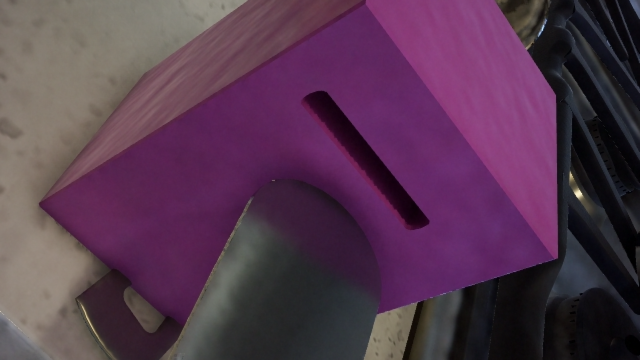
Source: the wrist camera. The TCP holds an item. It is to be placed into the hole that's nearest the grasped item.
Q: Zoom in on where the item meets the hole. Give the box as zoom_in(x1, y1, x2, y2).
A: zoom_in(160, 0, 510, 350)
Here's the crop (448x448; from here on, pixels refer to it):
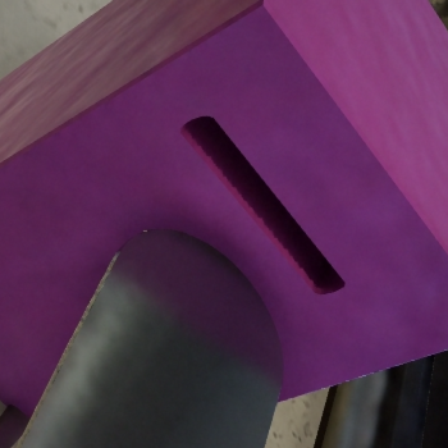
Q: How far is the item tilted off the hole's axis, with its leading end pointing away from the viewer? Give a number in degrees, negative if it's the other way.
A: -1.5
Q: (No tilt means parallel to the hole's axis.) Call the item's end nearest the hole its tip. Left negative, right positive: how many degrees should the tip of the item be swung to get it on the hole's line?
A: -2.1°
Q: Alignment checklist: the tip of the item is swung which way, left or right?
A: right
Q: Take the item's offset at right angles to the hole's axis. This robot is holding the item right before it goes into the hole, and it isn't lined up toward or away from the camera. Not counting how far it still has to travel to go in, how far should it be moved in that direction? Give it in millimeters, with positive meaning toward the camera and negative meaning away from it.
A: +6 mm
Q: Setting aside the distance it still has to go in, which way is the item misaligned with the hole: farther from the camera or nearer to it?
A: Farther
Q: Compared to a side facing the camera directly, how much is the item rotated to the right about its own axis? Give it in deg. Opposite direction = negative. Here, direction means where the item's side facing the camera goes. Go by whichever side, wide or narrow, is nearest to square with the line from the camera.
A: 27.5
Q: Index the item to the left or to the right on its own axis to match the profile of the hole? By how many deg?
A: 8.9° right
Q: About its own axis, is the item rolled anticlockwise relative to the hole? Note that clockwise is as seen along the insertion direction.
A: yes
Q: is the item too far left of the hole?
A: yes
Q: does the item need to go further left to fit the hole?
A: no
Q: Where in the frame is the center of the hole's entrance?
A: (266,210)
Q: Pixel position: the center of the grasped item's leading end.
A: (226,261)
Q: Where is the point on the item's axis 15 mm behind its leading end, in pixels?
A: (193,346)
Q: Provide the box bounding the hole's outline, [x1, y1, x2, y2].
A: [180, 118, 344, 292]
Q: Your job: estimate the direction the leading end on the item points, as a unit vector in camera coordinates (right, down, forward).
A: [0.28, -0.64, 0.72]
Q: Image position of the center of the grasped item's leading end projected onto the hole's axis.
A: (258,234)
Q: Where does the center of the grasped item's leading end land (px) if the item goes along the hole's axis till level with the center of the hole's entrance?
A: (234,237)
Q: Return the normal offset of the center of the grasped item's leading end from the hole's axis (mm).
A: 7
